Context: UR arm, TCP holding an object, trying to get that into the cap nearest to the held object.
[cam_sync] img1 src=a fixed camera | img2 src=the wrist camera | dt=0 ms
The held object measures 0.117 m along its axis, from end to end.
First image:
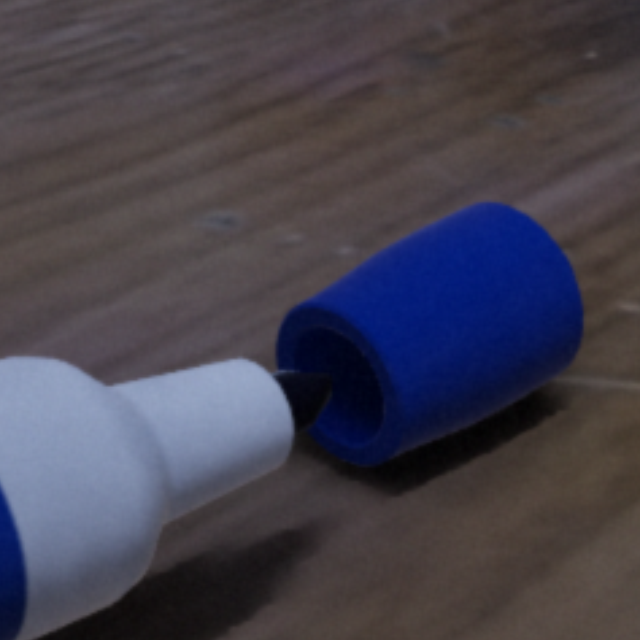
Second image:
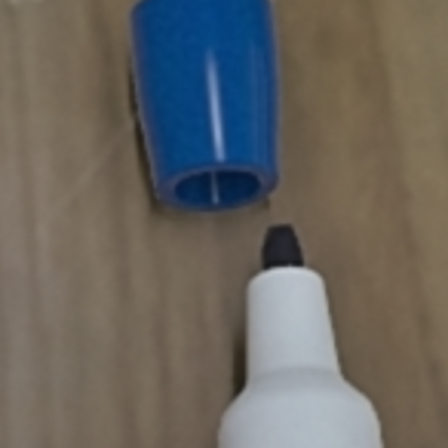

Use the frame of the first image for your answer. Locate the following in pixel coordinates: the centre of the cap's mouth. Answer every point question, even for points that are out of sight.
(336, 387)

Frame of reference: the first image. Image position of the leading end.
(331, 391)

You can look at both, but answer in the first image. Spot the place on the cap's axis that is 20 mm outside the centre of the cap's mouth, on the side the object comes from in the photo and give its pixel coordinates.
(157, 482)

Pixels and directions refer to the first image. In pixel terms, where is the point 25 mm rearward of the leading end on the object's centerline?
(75, 482)

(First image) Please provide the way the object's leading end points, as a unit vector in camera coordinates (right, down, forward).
[0.59, -0.35, 0.73]

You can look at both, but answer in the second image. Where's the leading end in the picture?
(274, 221)

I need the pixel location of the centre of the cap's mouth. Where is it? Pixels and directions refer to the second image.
(217, 188)

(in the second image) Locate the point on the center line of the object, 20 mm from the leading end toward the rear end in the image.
(288, 375)

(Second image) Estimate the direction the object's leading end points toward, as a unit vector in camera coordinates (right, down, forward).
[-0.06, -0.91, 0.41]

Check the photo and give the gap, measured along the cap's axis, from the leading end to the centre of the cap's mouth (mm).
7 mm

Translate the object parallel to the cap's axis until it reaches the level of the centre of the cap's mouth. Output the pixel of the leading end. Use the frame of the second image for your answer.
(268, 166)

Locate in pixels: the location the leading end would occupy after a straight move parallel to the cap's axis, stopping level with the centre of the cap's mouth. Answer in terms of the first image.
(390, 359)

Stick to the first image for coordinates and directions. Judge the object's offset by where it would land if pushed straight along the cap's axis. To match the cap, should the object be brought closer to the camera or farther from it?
Farther

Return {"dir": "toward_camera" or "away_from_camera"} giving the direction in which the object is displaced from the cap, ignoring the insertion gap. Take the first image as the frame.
{"dir": "toward_camera"}

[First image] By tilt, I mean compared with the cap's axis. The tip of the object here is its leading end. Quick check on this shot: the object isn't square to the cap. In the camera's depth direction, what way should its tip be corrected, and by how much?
Toward the camera, 5°

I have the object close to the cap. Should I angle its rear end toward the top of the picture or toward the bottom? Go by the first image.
Bottom

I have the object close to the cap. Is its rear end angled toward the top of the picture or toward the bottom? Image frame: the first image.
Top
